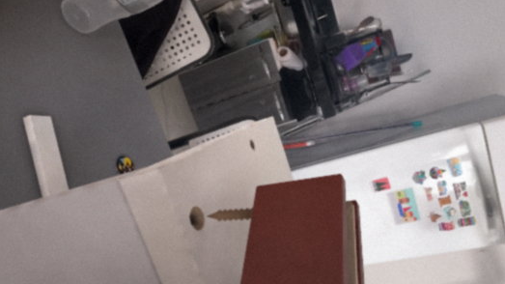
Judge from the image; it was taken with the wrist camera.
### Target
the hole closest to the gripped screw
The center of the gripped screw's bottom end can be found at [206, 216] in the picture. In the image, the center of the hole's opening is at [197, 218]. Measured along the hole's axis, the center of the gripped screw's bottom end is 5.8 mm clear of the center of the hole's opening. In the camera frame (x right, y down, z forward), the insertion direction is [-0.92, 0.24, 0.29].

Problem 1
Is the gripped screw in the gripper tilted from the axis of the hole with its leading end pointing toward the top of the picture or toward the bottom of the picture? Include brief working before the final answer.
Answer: Leading end at [206, 216]
10 mm back along its center line: [235, 214]
If it were straight, that would be at [235, 209]
The difference has a component of 5.0 px toward the bottom of the picture
At about 3.48 px/mm, that's 5.0 / 3.48 = 1.4 mm
Its back end leans asin(1.4 / 10) = 8° that way, so its leading end points toward the top of the picture
So: Up
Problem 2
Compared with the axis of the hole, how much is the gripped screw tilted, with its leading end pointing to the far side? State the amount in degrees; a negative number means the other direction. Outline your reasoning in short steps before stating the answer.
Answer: If it were straight, the gripped screw would be seen about 57° from end-on
It's seen about 57° from end-on
Its back end leans 57 - 57 = 0°
So: 0
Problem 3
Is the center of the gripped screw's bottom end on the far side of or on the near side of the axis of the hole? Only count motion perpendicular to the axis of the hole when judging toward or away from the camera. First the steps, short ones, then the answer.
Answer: Leading end at [206, 216], hole at [197, 218]
Gap along the axis ≈ 5.8 mm
Pushed straight in, it lands at [189, 220]
Its miss has a component of 7.7 px to the near side
Scale that way ≈ 1.96 px/mm
Offset = 7.7 / 1.96 = 3.9 mm
So: Near side
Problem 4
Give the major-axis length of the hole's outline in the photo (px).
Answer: 21 px
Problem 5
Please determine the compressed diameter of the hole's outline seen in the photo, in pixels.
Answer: 12 px
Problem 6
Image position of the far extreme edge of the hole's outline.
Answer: [203, 217]
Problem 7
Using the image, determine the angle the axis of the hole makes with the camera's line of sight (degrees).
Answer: 55°
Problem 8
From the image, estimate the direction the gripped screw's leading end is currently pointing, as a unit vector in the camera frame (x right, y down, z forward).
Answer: [-0.94, 0.10, 0.32]
